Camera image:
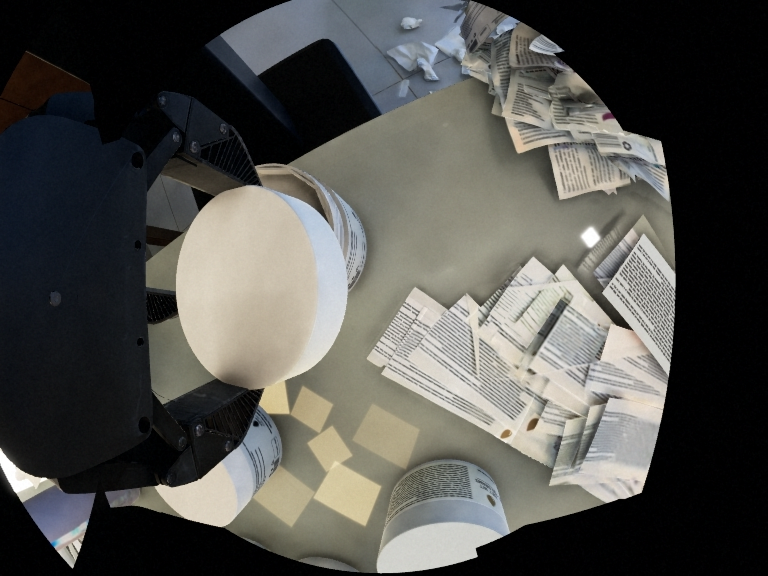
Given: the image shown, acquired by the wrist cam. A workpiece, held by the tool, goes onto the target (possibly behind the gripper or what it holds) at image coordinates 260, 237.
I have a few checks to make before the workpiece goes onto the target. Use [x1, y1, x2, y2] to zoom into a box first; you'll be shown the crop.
[70, 80, 460, 470]
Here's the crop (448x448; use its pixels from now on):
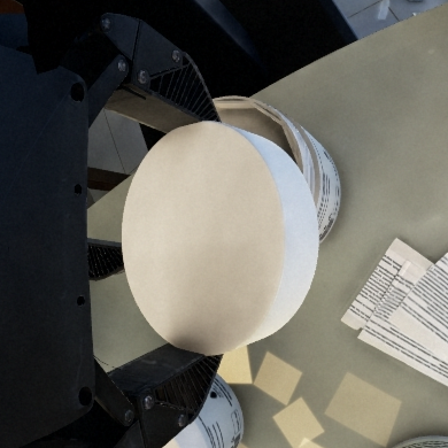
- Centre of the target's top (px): (219, 180)
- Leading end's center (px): (225, 237)
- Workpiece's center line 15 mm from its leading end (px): (203, 238)
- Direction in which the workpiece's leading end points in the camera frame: [0.35, -0.01, 0.94]
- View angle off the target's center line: 30 degrees
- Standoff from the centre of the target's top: 18 mm
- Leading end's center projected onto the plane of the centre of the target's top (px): (240, 237)

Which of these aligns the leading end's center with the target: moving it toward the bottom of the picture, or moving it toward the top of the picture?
Up

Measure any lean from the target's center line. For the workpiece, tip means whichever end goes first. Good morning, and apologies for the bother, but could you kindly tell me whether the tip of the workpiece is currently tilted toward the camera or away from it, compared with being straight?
Toward

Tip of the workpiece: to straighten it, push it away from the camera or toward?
Away

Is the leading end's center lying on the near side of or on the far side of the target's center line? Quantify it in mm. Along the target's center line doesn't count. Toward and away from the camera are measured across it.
Near side, 17 mm
